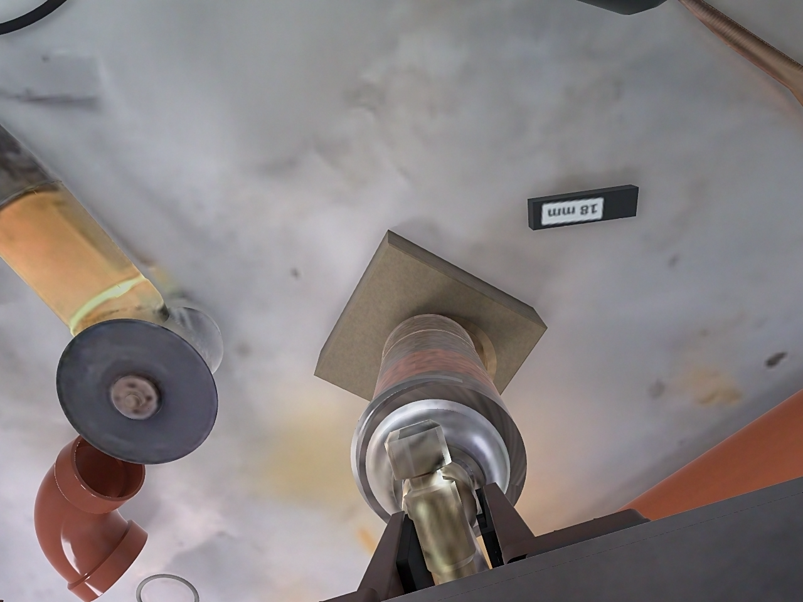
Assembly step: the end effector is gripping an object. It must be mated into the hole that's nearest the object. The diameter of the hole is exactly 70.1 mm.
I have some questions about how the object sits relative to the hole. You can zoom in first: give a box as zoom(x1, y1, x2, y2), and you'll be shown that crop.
zoom(160, 122, 640, 602)
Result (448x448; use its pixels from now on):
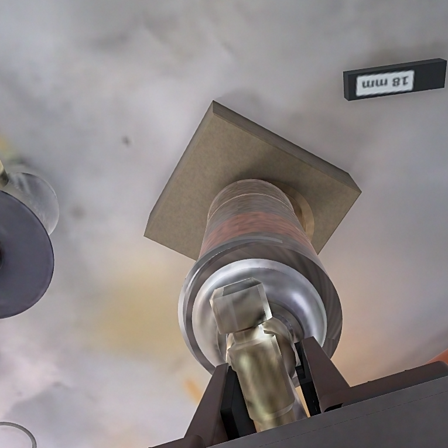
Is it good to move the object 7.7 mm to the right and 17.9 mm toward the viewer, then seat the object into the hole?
Not yet. That move goes the wrong way. Tilt the object's rear end 13 degrees away from the viewer, pivoting on its leading end. Shift the object 7.7 mm to the right and 17.9 mm away from the viewer. Then guide it straight in.
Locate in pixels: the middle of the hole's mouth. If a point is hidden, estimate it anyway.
(262, 228)
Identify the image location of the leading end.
(251, 222)
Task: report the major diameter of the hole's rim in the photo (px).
88
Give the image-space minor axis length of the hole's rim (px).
78
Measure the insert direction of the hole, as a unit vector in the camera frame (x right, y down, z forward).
[-0.02, -0.34, 0.94]
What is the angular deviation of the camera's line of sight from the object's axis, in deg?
14
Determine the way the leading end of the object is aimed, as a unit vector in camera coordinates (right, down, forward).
[0.02, -0.13, 0.99]
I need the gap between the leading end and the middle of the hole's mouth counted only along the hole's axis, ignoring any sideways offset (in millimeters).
21.2
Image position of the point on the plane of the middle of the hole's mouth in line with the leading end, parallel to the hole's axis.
(249, 210)
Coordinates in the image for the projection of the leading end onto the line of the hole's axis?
(264, 241)
